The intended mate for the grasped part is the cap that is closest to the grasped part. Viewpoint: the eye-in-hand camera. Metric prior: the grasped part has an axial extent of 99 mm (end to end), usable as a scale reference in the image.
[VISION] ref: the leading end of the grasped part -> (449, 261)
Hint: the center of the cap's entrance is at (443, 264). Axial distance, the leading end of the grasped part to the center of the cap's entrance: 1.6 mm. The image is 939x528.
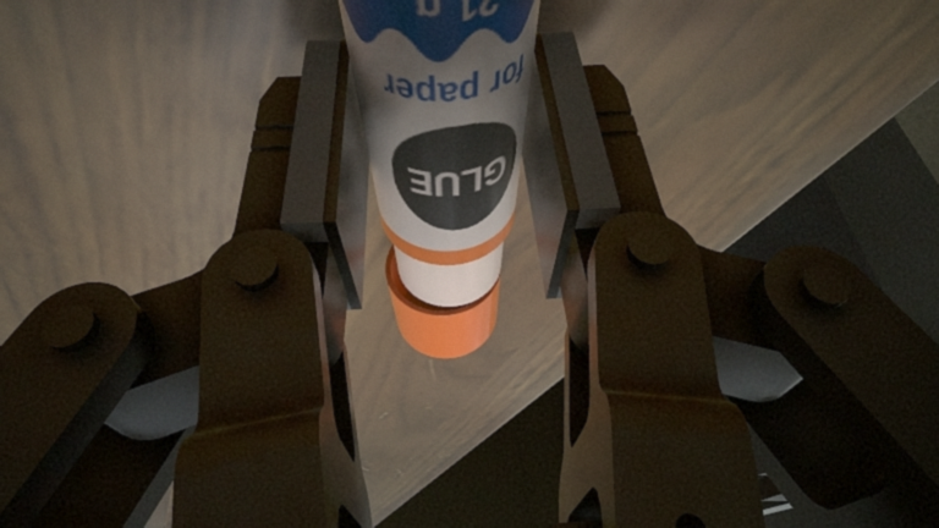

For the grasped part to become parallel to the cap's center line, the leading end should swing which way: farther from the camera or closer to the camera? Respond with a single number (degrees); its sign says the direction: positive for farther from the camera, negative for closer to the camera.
-1
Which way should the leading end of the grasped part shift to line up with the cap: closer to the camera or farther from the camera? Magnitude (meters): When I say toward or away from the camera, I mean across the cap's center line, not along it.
0.0002 m farther
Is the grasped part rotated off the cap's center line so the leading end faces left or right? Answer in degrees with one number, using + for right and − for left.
-1
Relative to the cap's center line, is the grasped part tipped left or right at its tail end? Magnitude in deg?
1 degree right
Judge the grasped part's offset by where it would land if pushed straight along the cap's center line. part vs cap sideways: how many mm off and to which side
1.6 mm, right
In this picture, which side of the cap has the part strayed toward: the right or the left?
It has strayed toward the right.
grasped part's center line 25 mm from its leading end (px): (447, 194)
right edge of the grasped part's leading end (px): (500, 258)
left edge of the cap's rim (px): (390, 268)
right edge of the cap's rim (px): (495, 261)
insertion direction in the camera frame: [0.00, 0.55, 0.84]
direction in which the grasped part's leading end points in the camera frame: [-0.01, 0.54, 0.84]
